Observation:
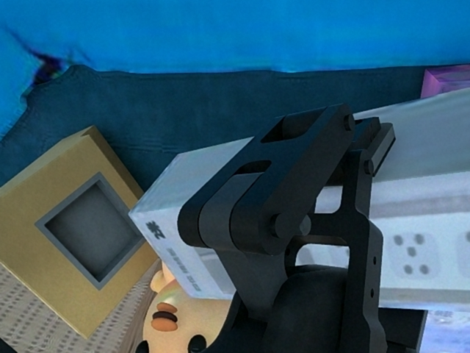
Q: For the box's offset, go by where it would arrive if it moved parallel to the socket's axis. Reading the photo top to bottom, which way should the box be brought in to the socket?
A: Toward the bottom
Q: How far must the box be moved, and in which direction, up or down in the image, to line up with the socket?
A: 15.6 mm down
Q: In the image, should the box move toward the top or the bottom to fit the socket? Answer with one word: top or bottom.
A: bottom
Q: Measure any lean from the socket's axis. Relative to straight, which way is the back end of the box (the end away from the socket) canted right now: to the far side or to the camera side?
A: Far side
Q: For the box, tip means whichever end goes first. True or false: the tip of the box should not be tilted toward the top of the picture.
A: False
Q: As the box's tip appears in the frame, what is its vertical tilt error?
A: Tip tilted down
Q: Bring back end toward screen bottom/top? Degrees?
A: Toward screen bottom, 10°
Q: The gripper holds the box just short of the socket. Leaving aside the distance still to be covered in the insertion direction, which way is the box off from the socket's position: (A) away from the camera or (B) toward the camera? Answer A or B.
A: B
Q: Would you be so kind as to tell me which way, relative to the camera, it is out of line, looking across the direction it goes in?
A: Toward the camera
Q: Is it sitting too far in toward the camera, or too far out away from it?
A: Too far in toward the camera
